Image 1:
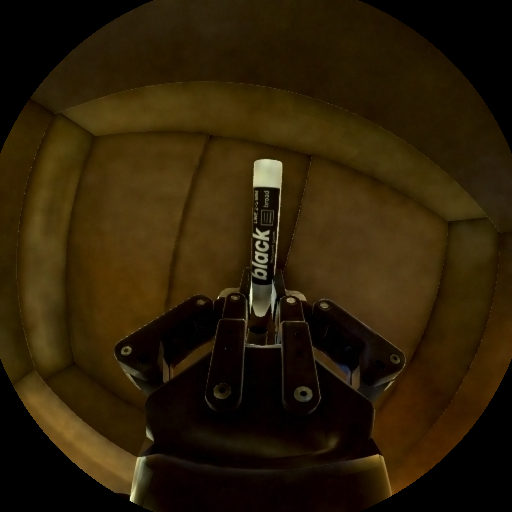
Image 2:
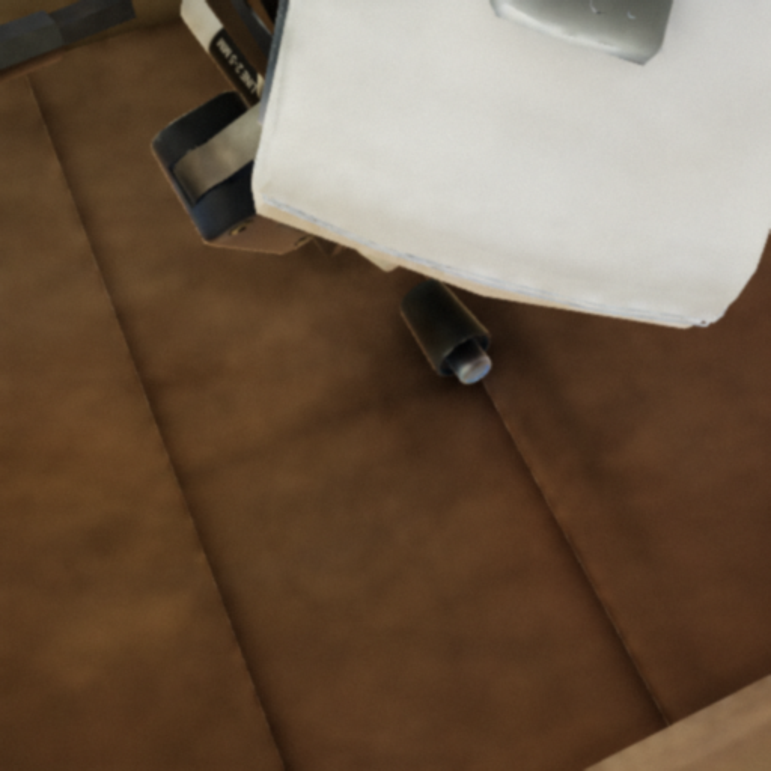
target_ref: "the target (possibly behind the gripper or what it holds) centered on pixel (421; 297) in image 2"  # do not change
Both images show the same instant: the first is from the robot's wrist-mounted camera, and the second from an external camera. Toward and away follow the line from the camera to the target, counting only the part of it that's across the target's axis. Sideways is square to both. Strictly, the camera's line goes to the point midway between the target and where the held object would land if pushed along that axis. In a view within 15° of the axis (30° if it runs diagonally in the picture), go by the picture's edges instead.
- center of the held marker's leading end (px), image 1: (260, 313)
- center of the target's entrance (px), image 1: (258, 330)
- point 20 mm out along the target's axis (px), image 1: (261, 307)
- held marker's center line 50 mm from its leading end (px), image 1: (263, 251)
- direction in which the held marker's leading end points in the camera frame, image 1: [-0.04, 0.96, 0.26]
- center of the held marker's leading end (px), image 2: (395, 263)
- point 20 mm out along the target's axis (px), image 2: (386, 250)
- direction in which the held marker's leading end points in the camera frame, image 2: [0.56, 0.80, -0.21]
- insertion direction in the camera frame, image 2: [0.52, 0.75, -0.42]
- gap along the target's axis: 14 mm
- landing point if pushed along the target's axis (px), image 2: (421, 297)
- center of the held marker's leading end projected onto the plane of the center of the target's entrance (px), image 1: (257, 330)

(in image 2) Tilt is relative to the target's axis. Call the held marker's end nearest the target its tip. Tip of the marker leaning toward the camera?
No

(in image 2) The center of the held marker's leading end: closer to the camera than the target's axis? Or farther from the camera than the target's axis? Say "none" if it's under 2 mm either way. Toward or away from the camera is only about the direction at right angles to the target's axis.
none
